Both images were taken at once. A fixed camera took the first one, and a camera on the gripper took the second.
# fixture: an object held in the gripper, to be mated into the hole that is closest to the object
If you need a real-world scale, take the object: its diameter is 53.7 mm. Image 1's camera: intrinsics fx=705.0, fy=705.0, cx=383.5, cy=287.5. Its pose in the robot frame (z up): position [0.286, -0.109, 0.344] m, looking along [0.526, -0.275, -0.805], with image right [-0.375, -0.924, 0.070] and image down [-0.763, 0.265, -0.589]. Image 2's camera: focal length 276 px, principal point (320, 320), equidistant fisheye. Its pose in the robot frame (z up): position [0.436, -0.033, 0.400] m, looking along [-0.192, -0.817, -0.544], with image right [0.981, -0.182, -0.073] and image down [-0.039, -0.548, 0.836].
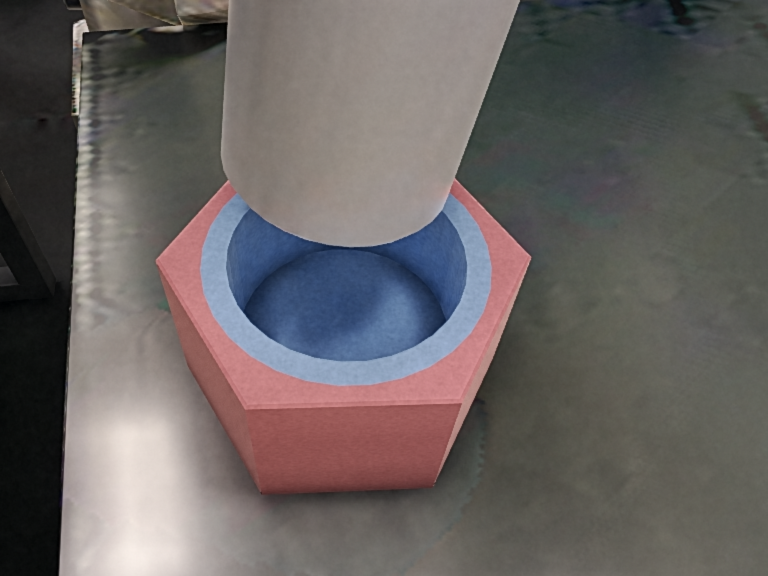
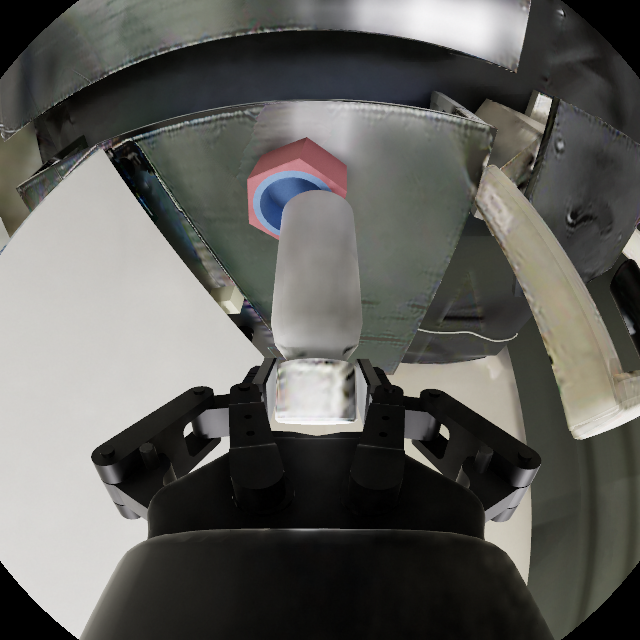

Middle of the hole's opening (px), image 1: (348, 257)
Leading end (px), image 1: (336, 171)
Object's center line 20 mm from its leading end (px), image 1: (351, 100)
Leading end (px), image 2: (317, 214)
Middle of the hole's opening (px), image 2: (294, 207)
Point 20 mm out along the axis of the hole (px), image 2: (290, 222)
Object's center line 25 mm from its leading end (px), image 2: (317, 238)
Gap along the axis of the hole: 8 mm
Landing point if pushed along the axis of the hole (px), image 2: (318, 208)
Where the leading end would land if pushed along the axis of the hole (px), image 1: (335, 196)
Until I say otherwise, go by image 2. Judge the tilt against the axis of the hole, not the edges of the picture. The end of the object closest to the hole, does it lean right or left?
It leans left.
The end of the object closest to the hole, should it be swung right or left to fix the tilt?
It should be swung right.
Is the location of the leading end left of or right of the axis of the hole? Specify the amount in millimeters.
Right, 19 mm
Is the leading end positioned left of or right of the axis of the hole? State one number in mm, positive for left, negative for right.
-19
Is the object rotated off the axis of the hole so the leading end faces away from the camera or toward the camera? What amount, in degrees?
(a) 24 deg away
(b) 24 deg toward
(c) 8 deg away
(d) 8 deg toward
d
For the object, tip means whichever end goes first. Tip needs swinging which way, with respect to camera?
Away from the camera.
